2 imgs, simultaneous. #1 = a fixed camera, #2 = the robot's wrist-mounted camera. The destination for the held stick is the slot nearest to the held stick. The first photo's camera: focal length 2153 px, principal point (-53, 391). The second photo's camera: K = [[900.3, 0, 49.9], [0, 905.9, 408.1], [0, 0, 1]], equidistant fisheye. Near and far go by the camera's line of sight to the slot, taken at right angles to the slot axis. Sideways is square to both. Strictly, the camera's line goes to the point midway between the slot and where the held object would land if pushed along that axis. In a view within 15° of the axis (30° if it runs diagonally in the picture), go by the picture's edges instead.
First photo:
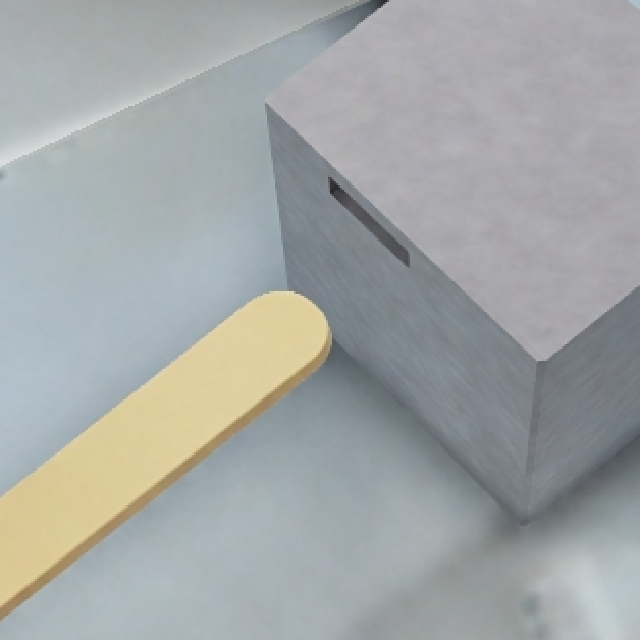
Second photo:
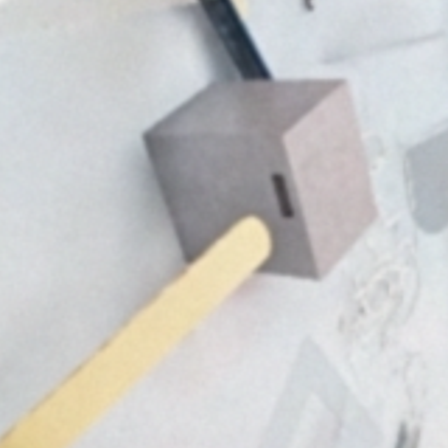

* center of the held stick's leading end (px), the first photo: (315, 309)
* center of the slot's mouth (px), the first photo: (368, 221)
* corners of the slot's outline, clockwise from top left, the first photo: (328, 175), (409, 252), (409, 269), (329, 192)
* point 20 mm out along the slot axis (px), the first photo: (202, 352)
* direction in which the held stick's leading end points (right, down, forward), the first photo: [0.79, -0.61, 0.08]
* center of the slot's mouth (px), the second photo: (282, 195)
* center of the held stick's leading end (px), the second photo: (262, 230)
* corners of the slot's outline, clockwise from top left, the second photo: (270, 173), (282, 173), (294, 218), (282, 217)
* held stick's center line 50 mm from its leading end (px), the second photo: (115, 368)
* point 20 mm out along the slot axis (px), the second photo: (233, 242)
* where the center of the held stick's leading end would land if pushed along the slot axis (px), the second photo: (284, 209)
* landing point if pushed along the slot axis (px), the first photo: (393, 248)
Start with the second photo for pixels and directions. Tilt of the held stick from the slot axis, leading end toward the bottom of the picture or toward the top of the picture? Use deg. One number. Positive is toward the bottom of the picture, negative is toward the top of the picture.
1.0
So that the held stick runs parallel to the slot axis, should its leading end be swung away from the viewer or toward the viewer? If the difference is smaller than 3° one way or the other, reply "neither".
neither
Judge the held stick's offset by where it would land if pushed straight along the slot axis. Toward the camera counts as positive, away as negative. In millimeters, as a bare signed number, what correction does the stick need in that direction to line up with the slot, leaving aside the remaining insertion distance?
2
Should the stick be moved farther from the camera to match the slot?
No
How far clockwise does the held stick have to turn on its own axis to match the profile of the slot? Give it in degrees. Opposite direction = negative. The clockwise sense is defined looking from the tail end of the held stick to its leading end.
13.6
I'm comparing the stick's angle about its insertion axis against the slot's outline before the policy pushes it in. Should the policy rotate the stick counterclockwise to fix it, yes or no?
No.
